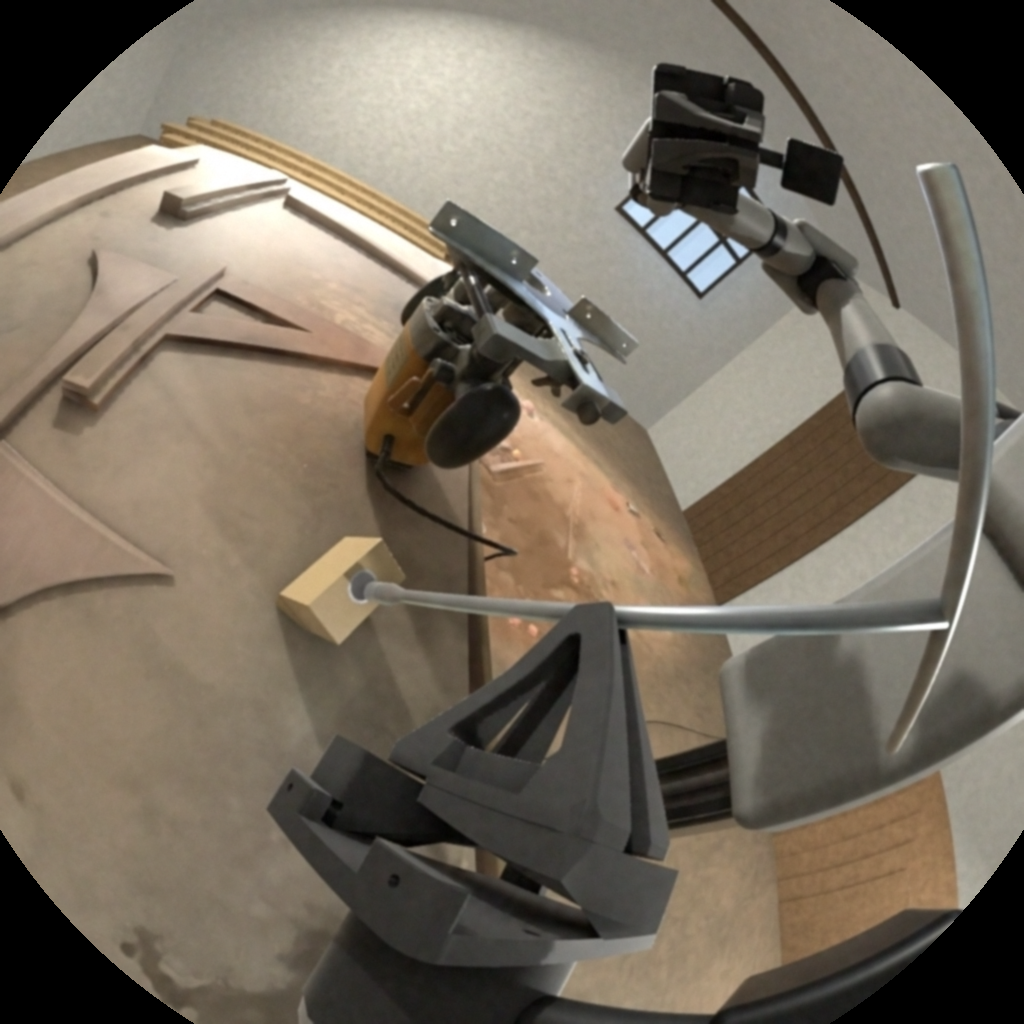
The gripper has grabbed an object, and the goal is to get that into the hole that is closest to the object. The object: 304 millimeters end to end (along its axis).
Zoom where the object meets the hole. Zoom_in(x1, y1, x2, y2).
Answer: zoom_in(320, 550, 420, 650)
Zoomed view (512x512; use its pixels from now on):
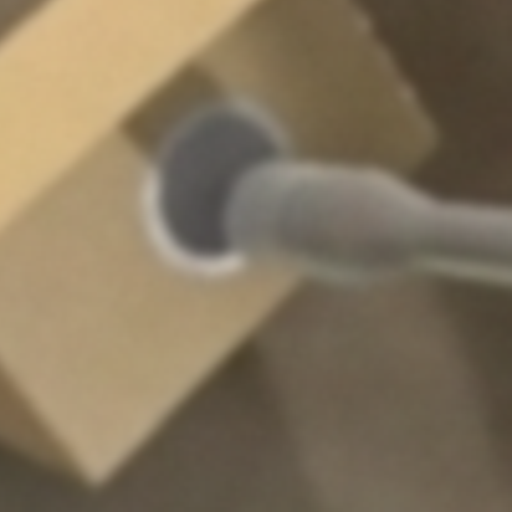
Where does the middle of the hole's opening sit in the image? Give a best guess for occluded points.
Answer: [220, 186]
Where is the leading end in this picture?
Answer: [269, 214]
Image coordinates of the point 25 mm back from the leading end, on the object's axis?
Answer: [348, 221]
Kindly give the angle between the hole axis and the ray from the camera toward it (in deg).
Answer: 31.1
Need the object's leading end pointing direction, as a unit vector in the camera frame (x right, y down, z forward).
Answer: [-0.68, 0.13, 0.72]
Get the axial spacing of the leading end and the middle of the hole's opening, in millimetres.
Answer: 2
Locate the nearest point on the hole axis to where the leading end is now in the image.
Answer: [228, 188]
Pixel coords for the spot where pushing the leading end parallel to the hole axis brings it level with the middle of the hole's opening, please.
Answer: [260, 212]
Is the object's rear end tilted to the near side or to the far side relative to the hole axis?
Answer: Near side
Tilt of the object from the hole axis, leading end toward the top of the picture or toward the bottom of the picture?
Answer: Down
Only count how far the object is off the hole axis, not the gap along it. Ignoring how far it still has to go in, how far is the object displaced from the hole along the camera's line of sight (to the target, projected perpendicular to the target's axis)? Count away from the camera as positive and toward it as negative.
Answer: +7 mm
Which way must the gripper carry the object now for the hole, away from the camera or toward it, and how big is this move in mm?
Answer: Toward the camera, 7 mm.
